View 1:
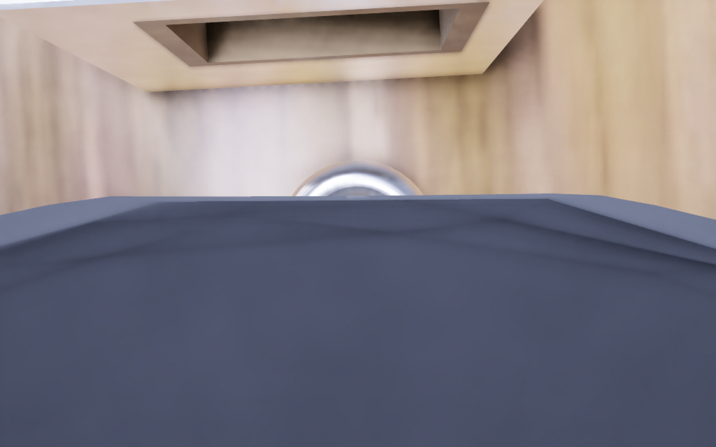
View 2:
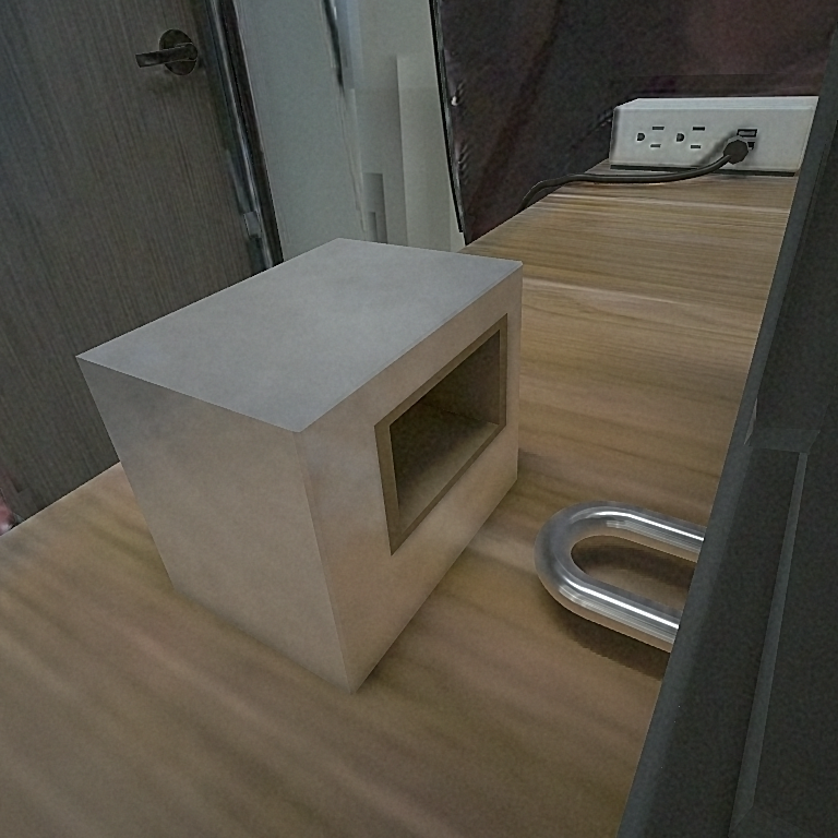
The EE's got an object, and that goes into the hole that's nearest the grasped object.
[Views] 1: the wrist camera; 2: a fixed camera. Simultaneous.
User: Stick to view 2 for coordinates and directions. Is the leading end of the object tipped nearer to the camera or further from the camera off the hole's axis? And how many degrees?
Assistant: further, 0.1 degrees
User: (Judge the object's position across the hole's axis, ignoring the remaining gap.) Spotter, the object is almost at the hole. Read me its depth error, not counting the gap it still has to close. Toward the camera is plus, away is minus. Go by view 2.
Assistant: -21 mm
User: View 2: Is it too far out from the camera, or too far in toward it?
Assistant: Too far out from the camera, 21 mm.
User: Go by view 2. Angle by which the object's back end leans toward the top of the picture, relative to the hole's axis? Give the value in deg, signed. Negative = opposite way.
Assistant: 0.5
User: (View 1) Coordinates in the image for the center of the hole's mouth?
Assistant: (318, 38)
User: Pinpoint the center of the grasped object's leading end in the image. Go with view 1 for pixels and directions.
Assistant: (353, 160)
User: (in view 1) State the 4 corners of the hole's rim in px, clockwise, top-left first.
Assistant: (165, 24), (459, 8), (440, 50), (208, 62)
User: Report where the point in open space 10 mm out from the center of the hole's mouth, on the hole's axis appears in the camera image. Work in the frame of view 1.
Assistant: (321, 98)
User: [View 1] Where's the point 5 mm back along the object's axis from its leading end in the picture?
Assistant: (354, 184)
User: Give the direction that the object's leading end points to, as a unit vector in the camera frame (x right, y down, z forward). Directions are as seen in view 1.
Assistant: [-0.05, -1.00, -0.01]
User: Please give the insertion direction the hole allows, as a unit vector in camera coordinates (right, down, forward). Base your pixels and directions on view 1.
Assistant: [-0.05, -1.00, -0.02]
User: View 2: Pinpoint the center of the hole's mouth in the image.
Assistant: (453, 425)
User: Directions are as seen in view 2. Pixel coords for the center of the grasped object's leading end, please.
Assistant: (539, 532)
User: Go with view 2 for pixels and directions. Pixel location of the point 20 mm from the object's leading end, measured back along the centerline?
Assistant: (627, 563)
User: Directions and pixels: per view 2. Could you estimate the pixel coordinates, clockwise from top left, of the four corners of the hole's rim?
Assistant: (389, 425), (499, 329), (499, 425), (401, 534)
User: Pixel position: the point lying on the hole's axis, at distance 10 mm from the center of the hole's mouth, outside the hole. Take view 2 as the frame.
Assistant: (495, 437)
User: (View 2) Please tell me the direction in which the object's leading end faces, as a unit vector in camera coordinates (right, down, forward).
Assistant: [-0.84, -0.24, 0.48]
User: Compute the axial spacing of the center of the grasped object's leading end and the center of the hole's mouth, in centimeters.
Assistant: 1.9 cm
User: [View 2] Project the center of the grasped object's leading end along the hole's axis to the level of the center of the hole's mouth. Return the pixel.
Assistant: (466, 506)
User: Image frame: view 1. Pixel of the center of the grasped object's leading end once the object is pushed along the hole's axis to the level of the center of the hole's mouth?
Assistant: (348, 69)
